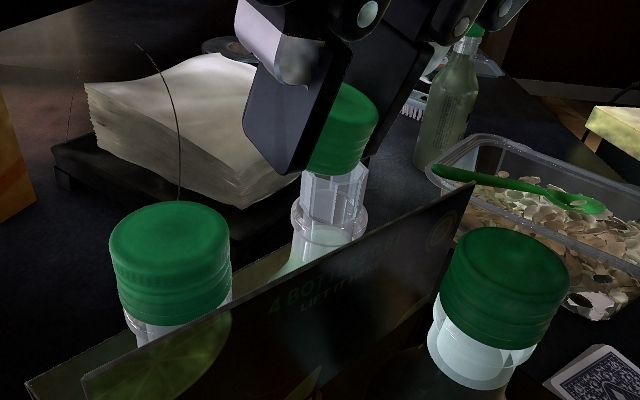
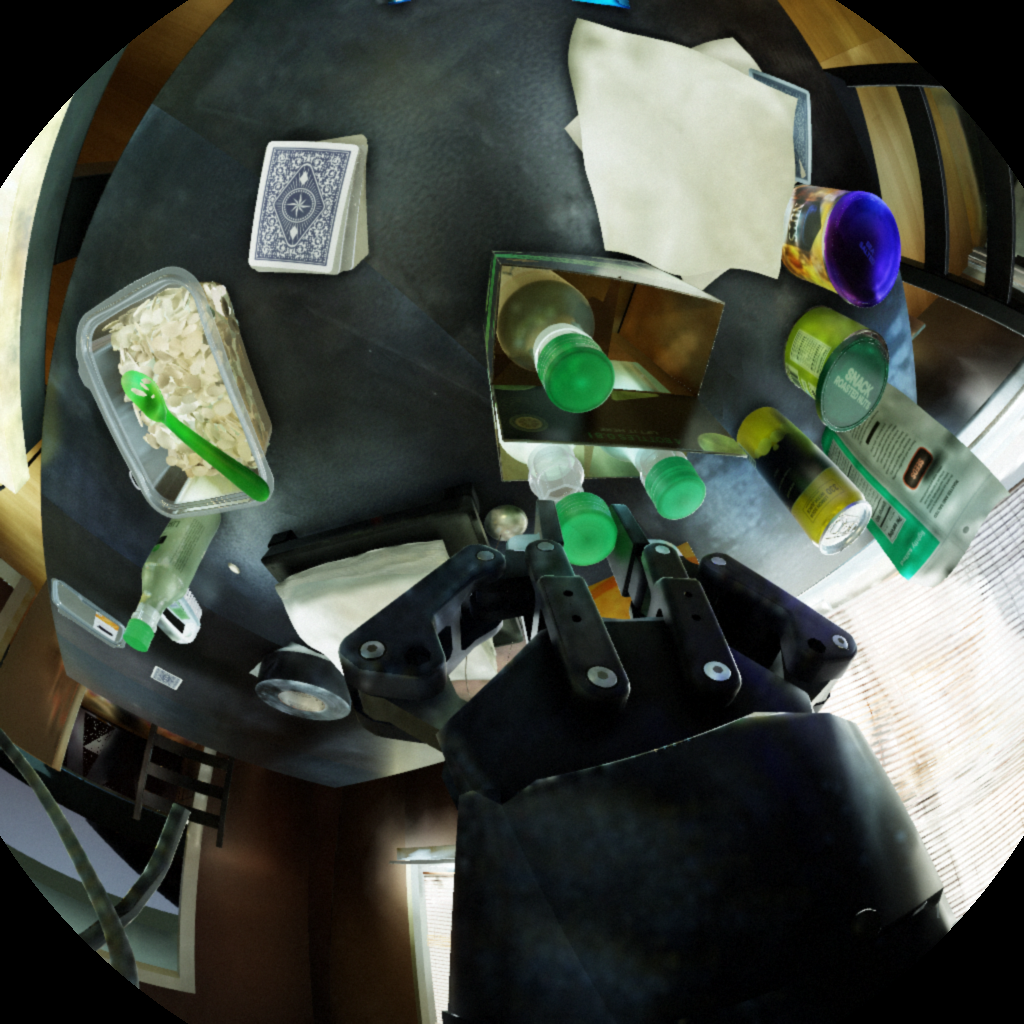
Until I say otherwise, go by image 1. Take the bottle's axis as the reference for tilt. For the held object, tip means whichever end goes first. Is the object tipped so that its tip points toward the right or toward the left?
Its tip points toward the left.
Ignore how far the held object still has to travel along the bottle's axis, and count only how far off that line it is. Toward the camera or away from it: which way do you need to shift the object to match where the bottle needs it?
Away
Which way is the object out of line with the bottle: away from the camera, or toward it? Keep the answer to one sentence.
It is out of line toward the camera.
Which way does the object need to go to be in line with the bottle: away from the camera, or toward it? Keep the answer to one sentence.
It needs to go away from the camera.
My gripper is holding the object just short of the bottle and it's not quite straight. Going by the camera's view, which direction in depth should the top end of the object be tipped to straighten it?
Away from the camera
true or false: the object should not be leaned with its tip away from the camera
true
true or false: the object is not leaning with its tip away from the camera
false
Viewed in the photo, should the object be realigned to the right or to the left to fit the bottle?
Right
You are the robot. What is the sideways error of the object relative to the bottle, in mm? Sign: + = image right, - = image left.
-6.5 mm
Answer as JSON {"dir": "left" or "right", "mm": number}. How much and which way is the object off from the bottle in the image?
{"dir": "left", "mm": 6.5}
